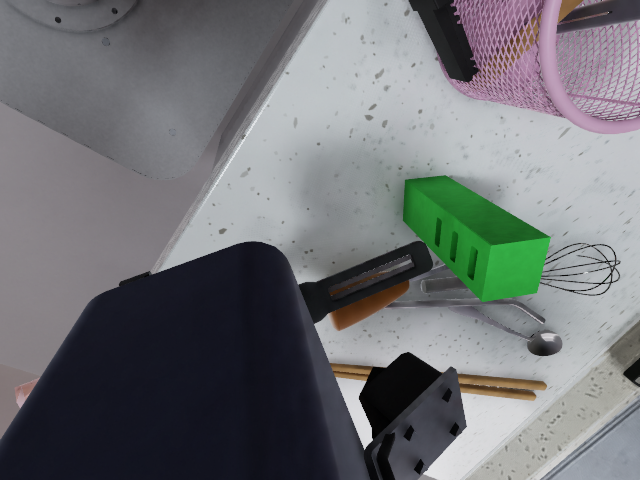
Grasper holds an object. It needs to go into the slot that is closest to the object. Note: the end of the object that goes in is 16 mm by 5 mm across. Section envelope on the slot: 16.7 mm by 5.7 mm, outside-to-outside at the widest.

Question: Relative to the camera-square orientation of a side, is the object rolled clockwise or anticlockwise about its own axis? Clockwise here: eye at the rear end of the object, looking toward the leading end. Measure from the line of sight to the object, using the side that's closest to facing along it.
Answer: clockwise
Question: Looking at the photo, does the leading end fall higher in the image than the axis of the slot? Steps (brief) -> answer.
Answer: Leading end at [428, 253], slot at [453, 246]
Gap along the axis ≈ 15.4 mm
Pushed straight in, it lands at [457, 249]
Its miss has a component of 3.2 px toward the bottom of the picture
Scale that way ≈ 1.98 px/mm
Offset = 3.2 / 1.98 = 1.6 mm
=> no
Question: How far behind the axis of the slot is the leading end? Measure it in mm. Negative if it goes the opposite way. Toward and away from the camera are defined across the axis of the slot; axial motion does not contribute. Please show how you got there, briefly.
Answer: Leading end at [428, 253], slot at [453, 246]
Gap along the axis ≈ 15.4 mm
Pushed straight in, it lands at [457, 249]
Its miss has a component of 3.2 px toward the viewer
Scale that way ≈ 0.97 px/mm
Offset = 3.2 / 0.97 = 3.3 mm
=> -3.3
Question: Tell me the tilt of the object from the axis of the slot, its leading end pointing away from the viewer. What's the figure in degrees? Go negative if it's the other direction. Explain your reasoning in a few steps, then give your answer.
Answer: If it were straight, the object would be seen about 66° from end-on
It's seen about 71° from end-on
Its rear end leans 71 - 66 = 5° away from the viewer, so its leading end points toward the viewer
=> -5
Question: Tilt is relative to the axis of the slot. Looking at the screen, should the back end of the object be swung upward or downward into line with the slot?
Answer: upward
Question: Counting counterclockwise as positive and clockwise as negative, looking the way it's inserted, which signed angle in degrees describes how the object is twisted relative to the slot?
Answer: 26°
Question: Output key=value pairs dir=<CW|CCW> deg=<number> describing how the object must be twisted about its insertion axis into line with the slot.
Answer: dir=CW deg=26
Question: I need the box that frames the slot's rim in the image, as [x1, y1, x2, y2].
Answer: [449, 229, 458, 263]
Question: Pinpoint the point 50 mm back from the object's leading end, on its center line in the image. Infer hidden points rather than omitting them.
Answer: [335, 291]
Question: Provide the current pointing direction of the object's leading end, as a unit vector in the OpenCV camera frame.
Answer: [0.93, -0.37, 0.08]
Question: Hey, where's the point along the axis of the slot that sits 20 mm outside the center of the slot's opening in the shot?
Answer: [416, 251]
